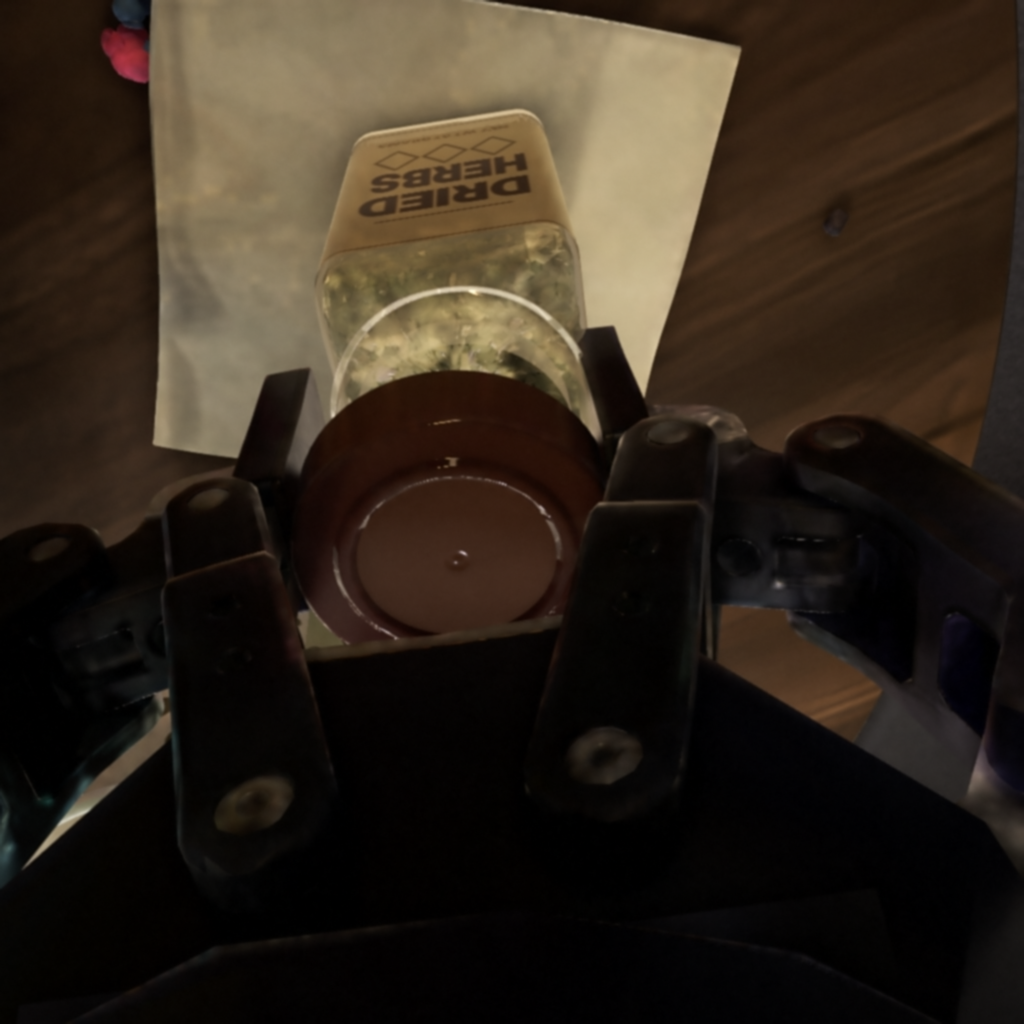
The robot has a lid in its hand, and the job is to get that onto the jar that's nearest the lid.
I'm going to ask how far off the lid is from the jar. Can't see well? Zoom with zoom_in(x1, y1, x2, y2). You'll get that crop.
zoom_in(260, 270, 780, 790)
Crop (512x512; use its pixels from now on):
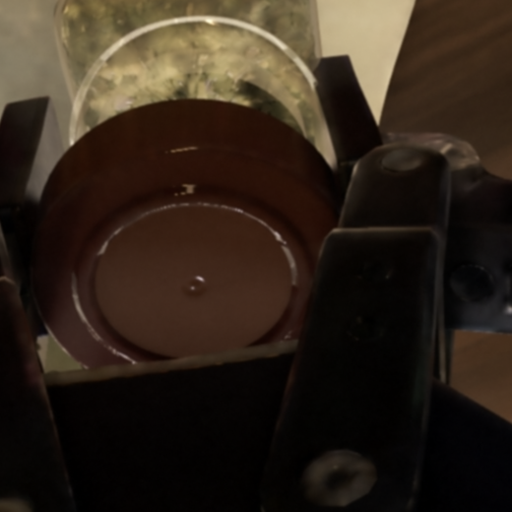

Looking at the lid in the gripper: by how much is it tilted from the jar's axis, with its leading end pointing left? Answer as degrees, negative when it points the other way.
0.6

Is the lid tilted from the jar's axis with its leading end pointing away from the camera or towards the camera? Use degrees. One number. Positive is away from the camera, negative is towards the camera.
-2.3

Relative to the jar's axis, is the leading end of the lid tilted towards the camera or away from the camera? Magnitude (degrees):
Towards, 2.3 degrees

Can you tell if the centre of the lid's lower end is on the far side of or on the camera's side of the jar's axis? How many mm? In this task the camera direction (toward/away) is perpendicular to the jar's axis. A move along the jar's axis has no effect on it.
Far side, 7.3 mm

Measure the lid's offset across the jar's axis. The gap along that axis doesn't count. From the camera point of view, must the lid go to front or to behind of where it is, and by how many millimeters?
To front, 7.3 mm

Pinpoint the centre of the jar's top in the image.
(201, 172)

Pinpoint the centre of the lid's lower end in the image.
(192, 232)

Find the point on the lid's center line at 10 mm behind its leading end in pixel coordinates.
(194, 275)

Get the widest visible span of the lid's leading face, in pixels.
309 px

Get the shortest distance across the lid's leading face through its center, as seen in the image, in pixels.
248 px

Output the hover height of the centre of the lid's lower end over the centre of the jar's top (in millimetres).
5.0 mm

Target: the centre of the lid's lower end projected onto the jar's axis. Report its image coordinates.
(202, 190)

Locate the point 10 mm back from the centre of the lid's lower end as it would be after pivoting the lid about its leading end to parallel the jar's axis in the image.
(193, 273)

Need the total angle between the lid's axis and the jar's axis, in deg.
2.4 degrees
